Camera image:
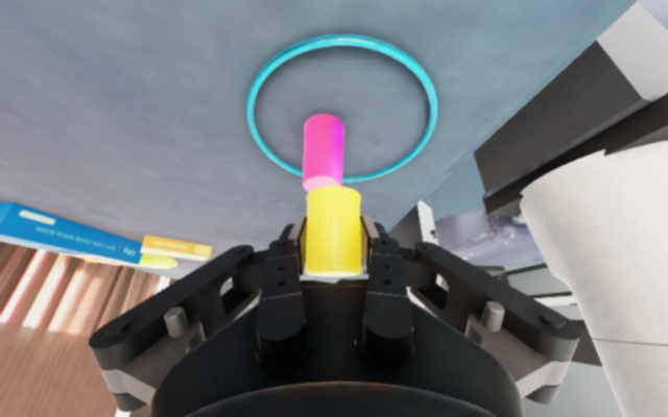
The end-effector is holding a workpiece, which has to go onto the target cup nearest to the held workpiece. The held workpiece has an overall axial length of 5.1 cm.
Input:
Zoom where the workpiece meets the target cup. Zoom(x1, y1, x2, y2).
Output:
zoom(290, 160, 430, 300)
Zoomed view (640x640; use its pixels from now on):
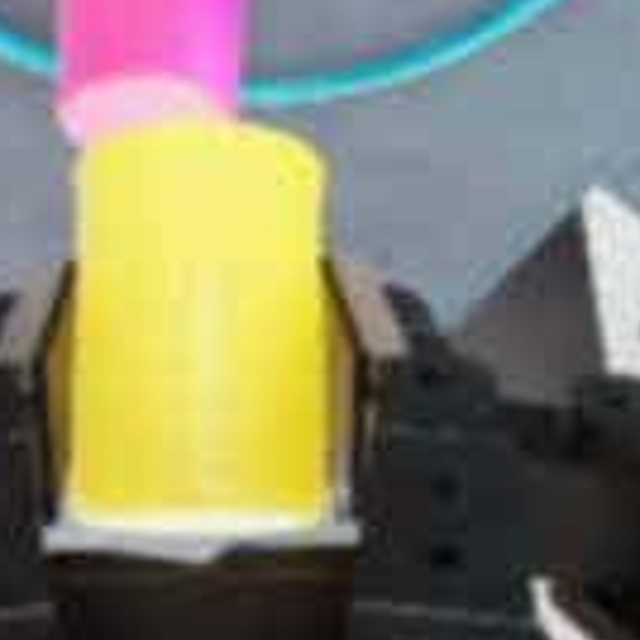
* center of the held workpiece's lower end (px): [199, 174]
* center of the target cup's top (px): [146, 126]
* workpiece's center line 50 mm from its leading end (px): [197, 513]
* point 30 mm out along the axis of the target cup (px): [140, 304]
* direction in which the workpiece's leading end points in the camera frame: [0.00, -0.93, 0.36]

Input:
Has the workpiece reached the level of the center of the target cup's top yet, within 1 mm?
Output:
no
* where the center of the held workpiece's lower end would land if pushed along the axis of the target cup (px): [199, 121]
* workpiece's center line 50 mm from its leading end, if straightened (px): [194, 510]

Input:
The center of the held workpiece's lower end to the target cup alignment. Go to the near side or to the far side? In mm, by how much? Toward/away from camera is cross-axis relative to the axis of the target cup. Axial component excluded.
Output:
far side, 1.9 mm

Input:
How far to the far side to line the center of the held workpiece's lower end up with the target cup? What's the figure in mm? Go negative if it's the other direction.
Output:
1.9

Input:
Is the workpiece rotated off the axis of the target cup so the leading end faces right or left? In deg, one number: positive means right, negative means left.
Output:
-0.5

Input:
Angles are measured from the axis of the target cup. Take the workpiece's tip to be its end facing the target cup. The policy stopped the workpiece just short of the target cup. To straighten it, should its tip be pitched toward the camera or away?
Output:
Its tip should be pitched away from the camera.

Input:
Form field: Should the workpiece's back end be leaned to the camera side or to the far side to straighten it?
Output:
The back end should be leaned 3.8° to the camera side.

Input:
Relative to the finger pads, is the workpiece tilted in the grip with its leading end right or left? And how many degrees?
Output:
right, 1.3°
